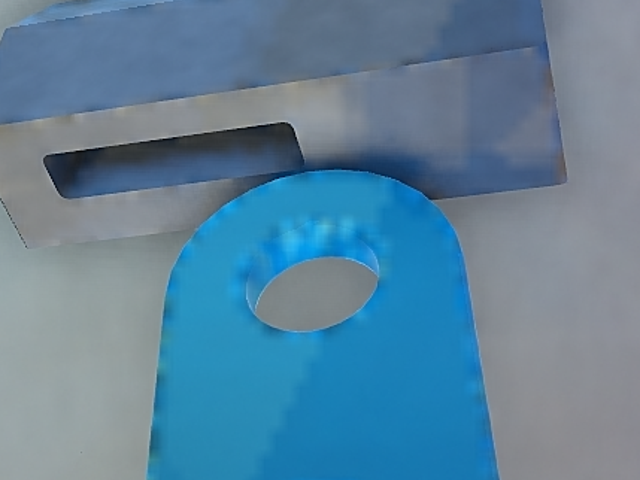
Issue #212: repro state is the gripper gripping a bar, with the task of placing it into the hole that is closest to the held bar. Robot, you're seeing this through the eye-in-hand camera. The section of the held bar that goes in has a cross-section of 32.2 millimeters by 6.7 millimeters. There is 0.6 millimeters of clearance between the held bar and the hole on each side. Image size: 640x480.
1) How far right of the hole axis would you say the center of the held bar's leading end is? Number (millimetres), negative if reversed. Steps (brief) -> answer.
Leading end at (313, 187), hole at (172, 162)
Gap along the axis ≈ 2.0 mm
Pushed straight in, it lands at (314, 176)
Its miss has a component of 142.3 px right
Scale that way ≈ 7.88 px/mm
Offset = 142.3 / 7.88 = 18.1 mm
Final answer: +18.1

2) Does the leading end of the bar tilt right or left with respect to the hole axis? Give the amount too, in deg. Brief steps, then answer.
Leading end at (313, 187)
30 mm back along its center line: (318, 385)
If it were straight, that would be at (293, 383)
The difference has a component of 24.2 px right
At about 9.47 px/mm, that's 24.2 / 9.47 = 2.6 mm
Its tail end leans asin(2.6 / 30) = 5° that way, so its leading end points left
Final answer: left, 5°

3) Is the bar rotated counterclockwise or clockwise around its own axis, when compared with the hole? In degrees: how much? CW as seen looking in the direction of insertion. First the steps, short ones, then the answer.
Across its leading end, its midline runs from (259, 195) to (367, 178)
Matched to the hole, that would run from (260, 196) to (366, 177)
So it's rolled about 2° clockwise
Final answer: clockwise, 2°

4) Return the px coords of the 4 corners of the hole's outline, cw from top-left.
(39, 155), (291, 120), (306, 168), (62, 200)

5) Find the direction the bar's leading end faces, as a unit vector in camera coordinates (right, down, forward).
[0.00, -0.62, 0.79]

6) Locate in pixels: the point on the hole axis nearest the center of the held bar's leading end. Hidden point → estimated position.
(169, 172)
